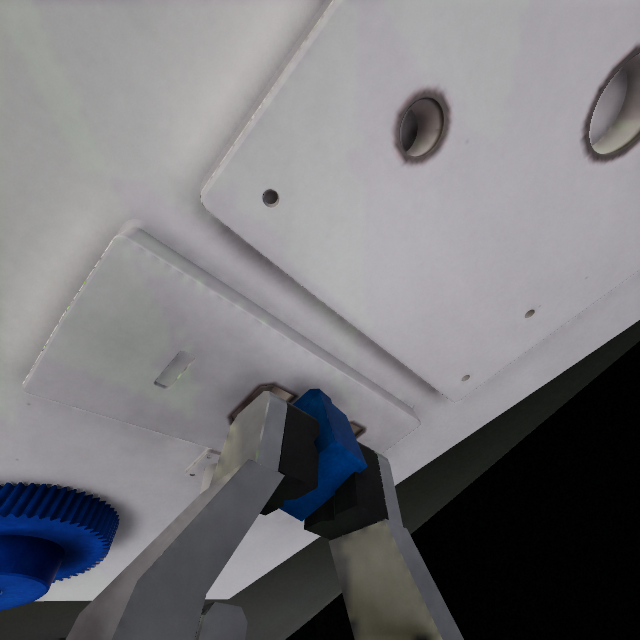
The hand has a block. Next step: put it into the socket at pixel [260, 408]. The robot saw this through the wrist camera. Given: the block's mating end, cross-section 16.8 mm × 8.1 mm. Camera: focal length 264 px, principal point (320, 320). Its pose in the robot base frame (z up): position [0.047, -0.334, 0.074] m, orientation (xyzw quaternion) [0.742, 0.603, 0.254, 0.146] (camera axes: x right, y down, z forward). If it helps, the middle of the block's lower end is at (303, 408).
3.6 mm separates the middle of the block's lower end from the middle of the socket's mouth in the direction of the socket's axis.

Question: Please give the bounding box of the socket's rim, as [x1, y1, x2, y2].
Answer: [231, 385, 292, 430]
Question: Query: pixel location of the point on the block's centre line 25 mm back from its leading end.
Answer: (317, 479)
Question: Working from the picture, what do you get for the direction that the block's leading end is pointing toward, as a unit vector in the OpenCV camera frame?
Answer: [-0.19, -0.33, 0.93]
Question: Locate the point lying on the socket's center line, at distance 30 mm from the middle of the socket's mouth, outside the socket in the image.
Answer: (262, 514)
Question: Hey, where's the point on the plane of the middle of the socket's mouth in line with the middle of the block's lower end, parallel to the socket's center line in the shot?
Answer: (301, 399)
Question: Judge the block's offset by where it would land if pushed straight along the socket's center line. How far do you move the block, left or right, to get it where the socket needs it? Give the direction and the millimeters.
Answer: 13 mm left
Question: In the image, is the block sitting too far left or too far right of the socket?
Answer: Right
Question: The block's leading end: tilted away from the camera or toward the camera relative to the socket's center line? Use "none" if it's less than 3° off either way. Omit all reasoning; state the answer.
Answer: away
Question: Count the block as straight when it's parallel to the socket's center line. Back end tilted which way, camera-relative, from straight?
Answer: Toward the camera.
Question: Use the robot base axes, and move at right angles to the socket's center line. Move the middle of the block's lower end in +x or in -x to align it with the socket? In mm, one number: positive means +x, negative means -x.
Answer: -1
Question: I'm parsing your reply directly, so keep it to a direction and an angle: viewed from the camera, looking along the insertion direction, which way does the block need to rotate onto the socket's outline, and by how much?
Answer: counterclockwise 7°
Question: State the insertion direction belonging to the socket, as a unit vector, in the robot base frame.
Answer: [0.00, 0.00, -1.00]
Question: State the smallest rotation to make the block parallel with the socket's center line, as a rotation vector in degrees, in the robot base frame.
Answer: [1, 12, 0]
